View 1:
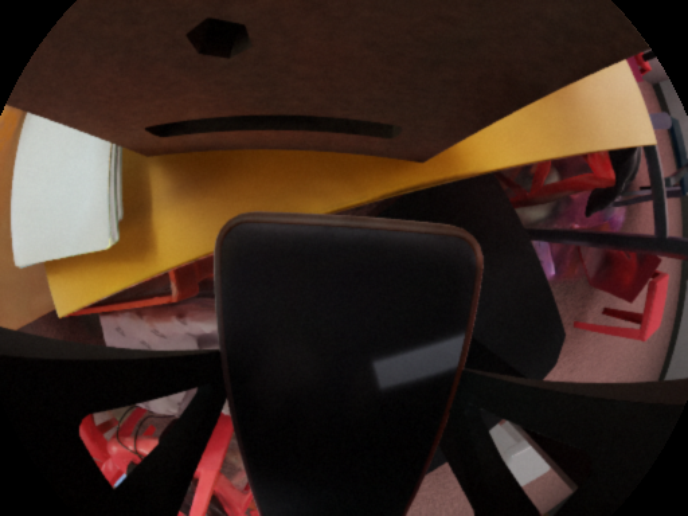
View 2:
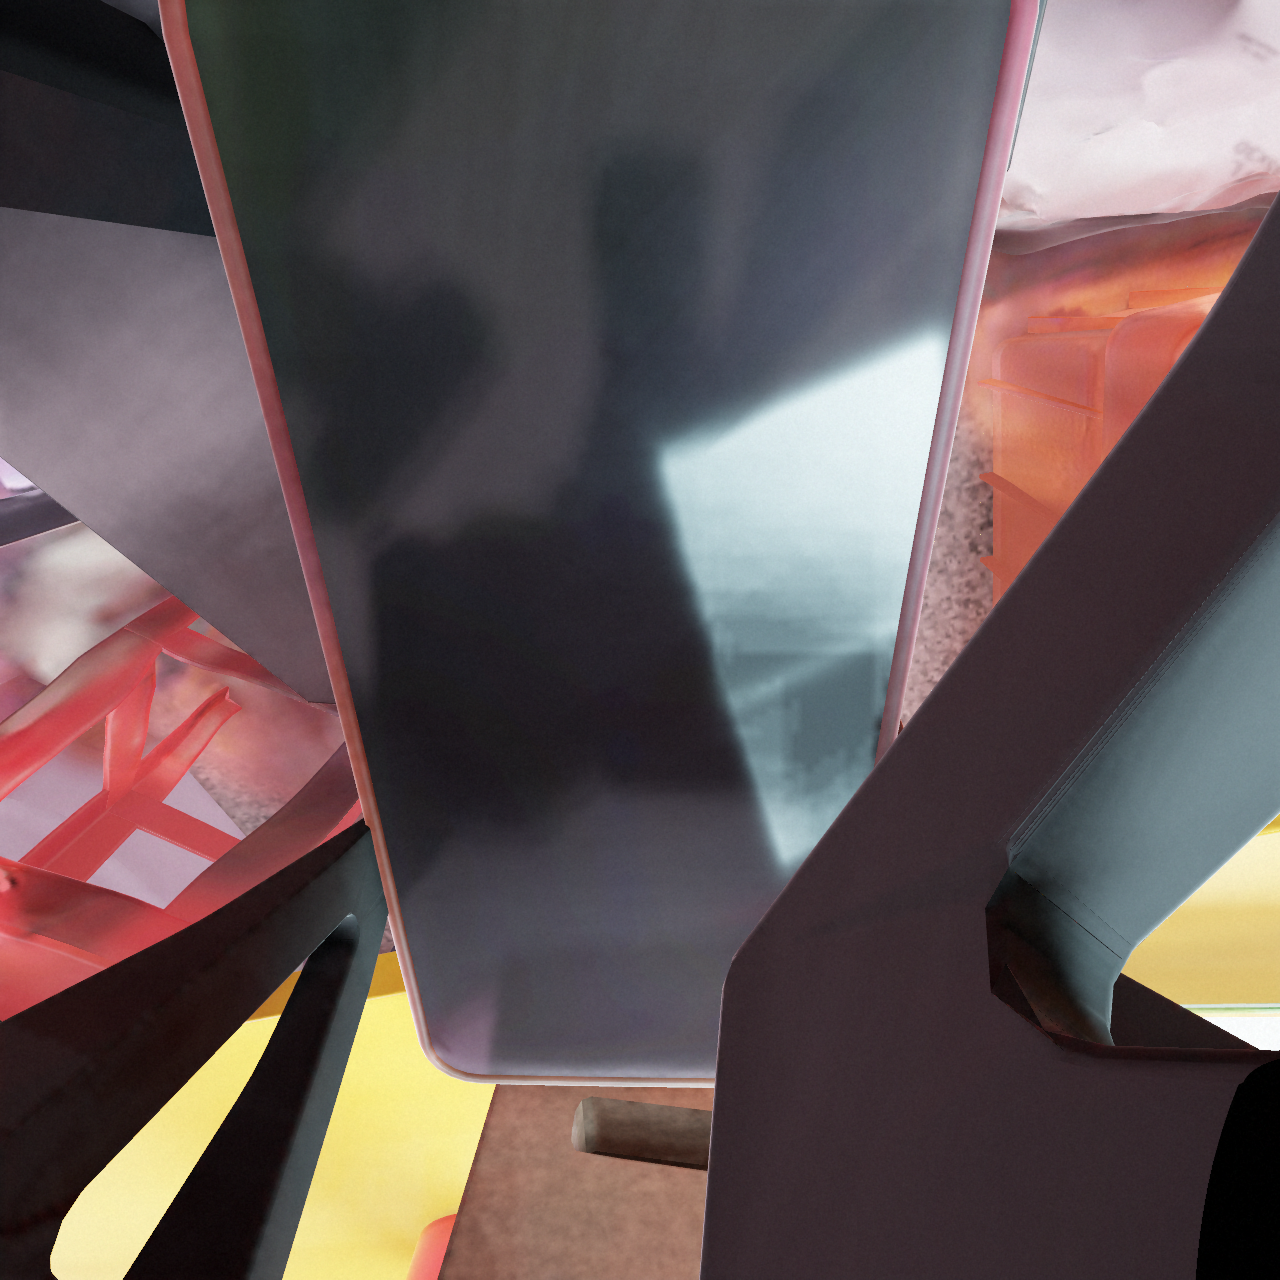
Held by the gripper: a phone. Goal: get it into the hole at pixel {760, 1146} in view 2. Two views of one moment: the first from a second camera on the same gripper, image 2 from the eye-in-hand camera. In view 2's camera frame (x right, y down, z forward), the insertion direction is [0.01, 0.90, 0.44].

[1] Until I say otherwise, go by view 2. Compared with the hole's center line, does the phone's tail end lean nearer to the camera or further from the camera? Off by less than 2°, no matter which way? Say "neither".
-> neither

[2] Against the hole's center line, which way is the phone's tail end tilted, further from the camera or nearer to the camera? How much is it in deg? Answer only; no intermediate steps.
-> Further, 1°

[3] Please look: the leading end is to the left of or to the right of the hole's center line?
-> Left

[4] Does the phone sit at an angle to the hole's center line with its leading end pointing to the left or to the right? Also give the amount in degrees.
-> 0°

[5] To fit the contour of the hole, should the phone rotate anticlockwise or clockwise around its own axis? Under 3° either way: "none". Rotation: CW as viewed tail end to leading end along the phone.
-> Clockwise

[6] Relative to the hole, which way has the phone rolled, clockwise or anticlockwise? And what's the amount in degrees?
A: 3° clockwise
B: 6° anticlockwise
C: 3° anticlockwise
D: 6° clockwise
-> B

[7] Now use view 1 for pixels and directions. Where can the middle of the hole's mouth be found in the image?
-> (262, 123)

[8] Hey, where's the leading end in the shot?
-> (354, 215)

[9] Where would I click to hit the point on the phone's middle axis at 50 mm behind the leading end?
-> (342, 381)

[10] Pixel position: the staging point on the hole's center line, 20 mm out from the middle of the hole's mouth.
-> (255, 189)

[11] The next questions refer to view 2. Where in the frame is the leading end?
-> (626, 1069)

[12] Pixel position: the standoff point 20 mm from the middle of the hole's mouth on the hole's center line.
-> (767, 1090)

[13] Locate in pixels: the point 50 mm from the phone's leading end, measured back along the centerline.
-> (622, 878)

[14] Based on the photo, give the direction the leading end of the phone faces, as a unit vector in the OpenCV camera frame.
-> [0.01, 0.90, 0.43]

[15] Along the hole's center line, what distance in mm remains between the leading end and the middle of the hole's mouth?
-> 26 mm

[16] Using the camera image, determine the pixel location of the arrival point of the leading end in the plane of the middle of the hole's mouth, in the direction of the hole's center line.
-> (629, 1144)

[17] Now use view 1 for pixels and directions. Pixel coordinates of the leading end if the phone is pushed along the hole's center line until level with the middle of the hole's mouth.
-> (359, 124)

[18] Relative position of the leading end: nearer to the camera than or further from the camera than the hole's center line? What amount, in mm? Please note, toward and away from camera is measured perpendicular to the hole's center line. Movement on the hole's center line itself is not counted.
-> Nearer, 5 mm

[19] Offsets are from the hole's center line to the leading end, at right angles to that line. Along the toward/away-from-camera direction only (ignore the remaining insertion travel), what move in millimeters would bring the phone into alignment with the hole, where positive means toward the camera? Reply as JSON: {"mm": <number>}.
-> {"mm": -5}
